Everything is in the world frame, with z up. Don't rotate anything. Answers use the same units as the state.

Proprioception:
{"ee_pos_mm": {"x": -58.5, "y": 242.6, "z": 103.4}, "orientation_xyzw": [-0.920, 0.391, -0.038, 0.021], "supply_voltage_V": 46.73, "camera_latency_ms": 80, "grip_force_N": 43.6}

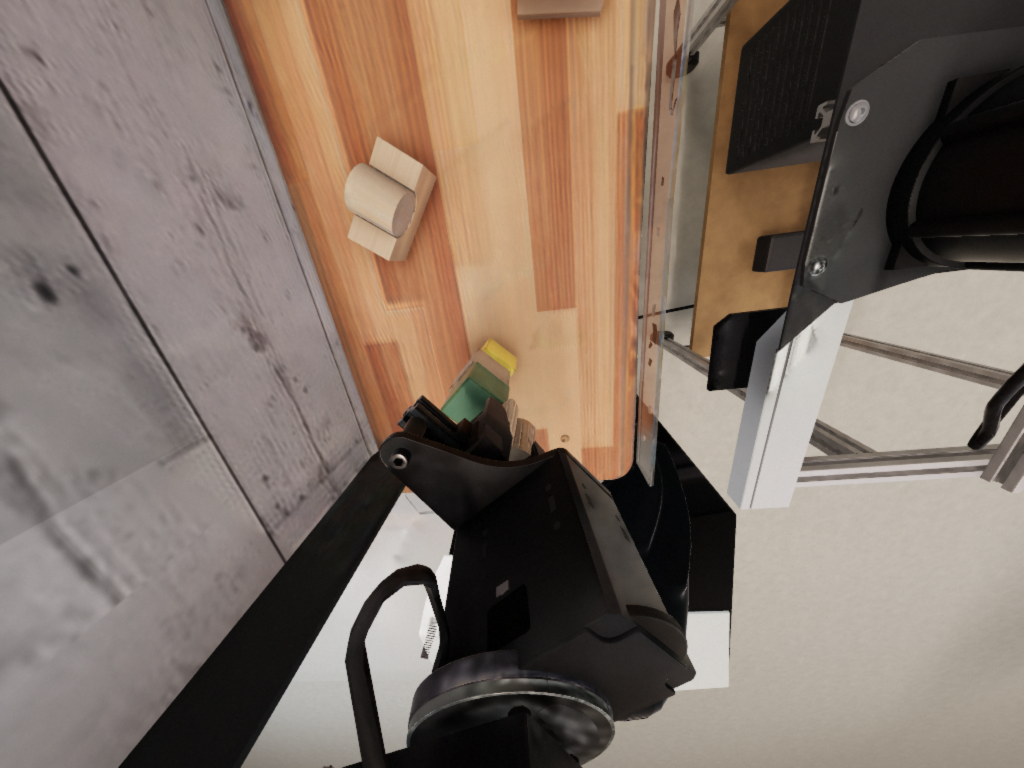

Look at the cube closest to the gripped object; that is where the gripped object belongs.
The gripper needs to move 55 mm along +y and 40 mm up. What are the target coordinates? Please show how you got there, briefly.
Now at {"x": -58.5, "y": 242.6, "z": 103.4}
Move by {"x": 0.0, "y": 55.0, "z": 40.0}
x: -58.5 + 0.0 = -58.5
y: 242.6 + 55.0 = 297.6
z: 103.4 + 40.0 = 143.4
Answer: {"x": -58.5, "y": 297.6, "z": 143.4}
